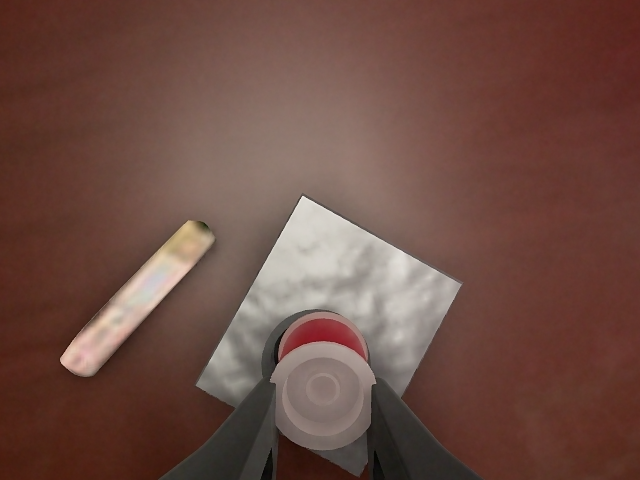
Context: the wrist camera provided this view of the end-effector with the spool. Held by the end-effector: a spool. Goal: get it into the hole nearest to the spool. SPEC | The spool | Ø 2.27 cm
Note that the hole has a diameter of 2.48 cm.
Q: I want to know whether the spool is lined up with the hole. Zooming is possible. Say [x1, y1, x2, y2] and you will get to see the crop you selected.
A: [210, 260, 410, 460]
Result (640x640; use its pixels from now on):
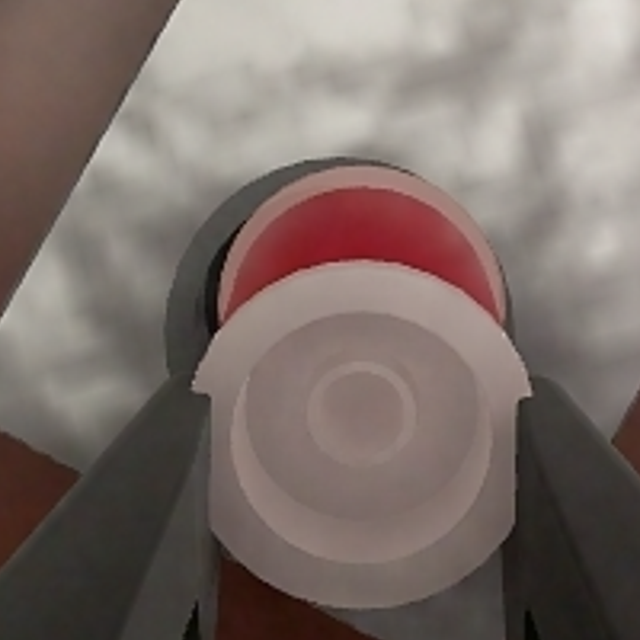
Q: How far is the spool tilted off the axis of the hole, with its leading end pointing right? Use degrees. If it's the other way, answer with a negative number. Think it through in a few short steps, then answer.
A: Leading end at (361, 302)
20 mm back along its center line: (361, 395)
If it were straight, that would be at (371, 352)
The difference has a component of 10.1 px left
At about 14.7 px/mm, that's 10.1 / 14.7 = 0.7 mm
Its rear end leans asin(0.7 / 20) = 2° that way, so its leading end points right
Final answer: 2
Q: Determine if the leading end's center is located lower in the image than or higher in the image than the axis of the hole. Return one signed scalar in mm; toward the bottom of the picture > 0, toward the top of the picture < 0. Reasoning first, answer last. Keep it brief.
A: Leading end at (361, 302), hole at (339, 333)
Gap along the axis ≈ 8.1 mm
Pushed straight in, it lands at (358, 286)
Its miss has a component of 46.6 px toward the top of the picture
Scale that way ≈ 11.92 px/mm
Offset = 46.6 / 11.92 = 3.9 mm
Final answer: -3.9
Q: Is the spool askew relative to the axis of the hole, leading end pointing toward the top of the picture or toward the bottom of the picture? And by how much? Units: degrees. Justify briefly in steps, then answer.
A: Leading end at (361, 302)
20 mm back along its center line: (361, 395)
If it were straight, that would be at (371, 352)
The difference has a component of 43.5 px toward the bottom of the picture
At about 14.88 px/mm, that's 43.5 / 14.88 = 2.9 mm
Its rear end leans asin(2.9 / 20) = 8° that way, so its leading end points toward the top of the picture
Final answer: 8° up
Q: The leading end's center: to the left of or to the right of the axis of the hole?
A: right
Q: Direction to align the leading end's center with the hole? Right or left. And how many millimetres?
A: 1.6 mm left
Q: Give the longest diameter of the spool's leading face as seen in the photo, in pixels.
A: 285
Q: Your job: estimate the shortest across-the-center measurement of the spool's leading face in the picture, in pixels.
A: 275
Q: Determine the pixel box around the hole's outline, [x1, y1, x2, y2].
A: [193, 185, 485, 481]
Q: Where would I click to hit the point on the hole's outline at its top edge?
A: (339, 184)
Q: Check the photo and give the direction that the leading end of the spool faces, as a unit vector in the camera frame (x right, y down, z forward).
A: [0.01, -0.10, 1.00]
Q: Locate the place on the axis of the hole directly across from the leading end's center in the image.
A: (341, 352)
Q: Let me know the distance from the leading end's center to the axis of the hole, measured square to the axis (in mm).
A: 4.2
